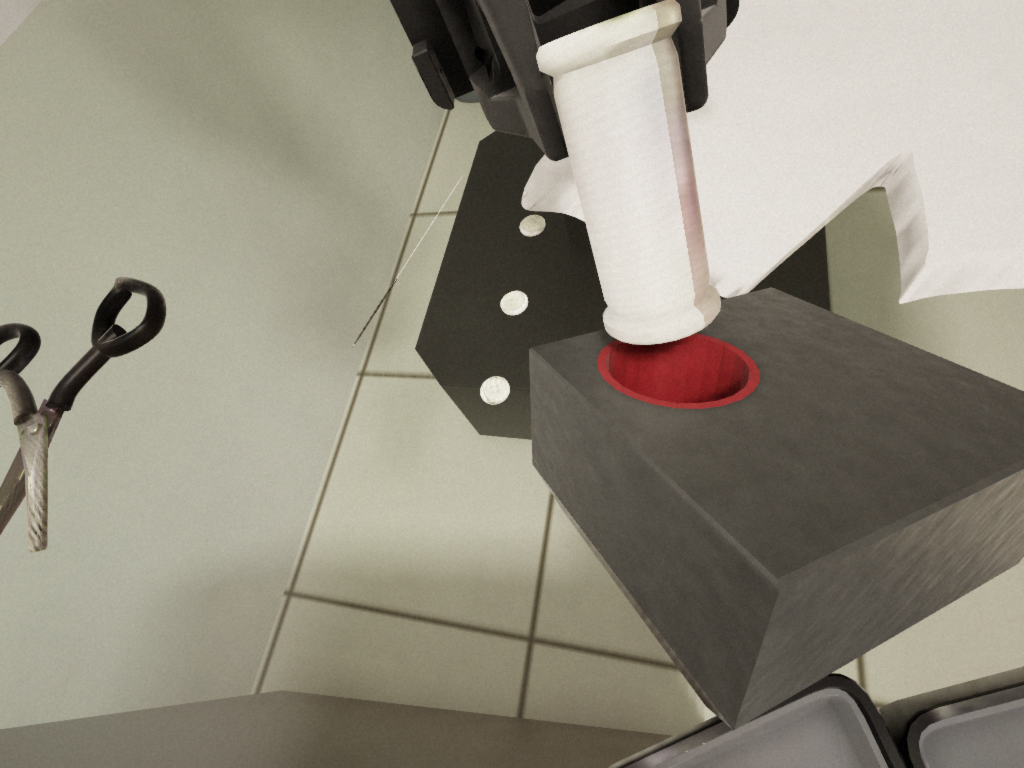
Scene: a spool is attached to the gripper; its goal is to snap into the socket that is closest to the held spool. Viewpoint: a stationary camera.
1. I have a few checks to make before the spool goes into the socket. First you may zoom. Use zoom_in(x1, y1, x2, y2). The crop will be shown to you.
zoom_in(390, 0, 950, 560)
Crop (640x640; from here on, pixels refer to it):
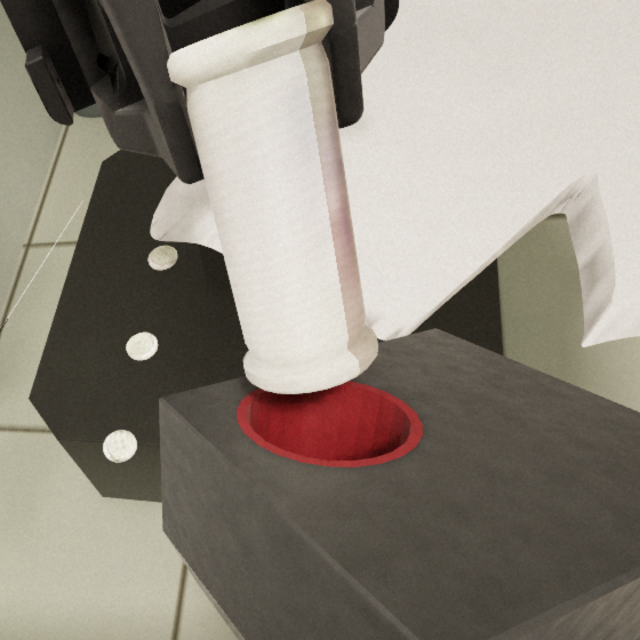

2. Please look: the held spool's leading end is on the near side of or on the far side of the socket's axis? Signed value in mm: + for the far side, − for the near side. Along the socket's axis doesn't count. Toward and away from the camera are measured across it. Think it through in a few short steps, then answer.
Leading end at (310, 364), socket at (326, 416)
Gap along the axis ≈ 9.2 mm
Pushed straight in, it lands at (305, 412)
Its miss has a component of 2.3 px to the far side
Scale that way ≈ 2.79 px/mm
Offset = 2.3 / 2.79 = 0.8 mm
Answer: 0.8

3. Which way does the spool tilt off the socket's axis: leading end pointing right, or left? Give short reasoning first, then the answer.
Leading end at (310, 364)
30 mm back along its center line: (276, 180)
If it were straight, that would be at (331, 171)
The difference has a component of 54.1 px left
At about 7.15 px/mm, that's 54.1 / 7.15 = 7.6 mm
Its tail end leans asin(7.6 / 30) = 15° that way, so its leading end points right
Answer: right
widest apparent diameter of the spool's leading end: 135 px
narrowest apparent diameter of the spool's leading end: 55 px
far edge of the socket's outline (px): (329, 382)
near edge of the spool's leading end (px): (306, 395)
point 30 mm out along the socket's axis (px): (349, 240)
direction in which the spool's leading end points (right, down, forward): [0.29, 0.84, 0.47]
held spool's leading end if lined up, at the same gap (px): (333, 368)
